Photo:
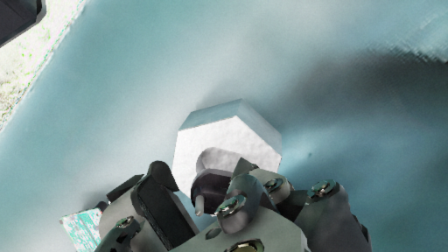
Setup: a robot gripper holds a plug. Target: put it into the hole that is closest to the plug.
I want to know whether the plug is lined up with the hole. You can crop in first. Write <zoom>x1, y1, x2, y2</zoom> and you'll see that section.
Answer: <zoom>150, 130, 270, 250</zoom>
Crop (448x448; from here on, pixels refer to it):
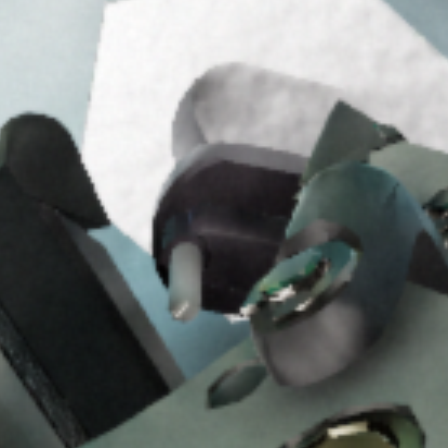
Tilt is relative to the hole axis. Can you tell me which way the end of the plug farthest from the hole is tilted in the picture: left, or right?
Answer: Right
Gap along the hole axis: 20.0 mm
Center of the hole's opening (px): (272, 149)
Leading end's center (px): (252, 220)
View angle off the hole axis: 32 degrees
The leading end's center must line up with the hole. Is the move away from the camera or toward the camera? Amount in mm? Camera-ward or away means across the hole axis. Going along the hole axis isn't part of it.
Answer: 0.0 mm
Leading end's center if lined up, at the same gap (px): (251, 219)
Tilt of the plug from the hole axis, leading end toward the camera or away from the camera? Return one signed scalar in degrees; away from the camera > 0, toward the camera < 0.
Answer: 10
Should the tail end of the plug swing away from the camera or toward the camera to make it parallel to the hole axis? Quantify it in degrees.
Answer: Away, 10 degrees
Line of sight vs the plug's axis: 27 degrees
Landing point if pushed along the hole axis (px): (273, 150)
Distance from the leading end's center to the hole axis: 0.2 mm
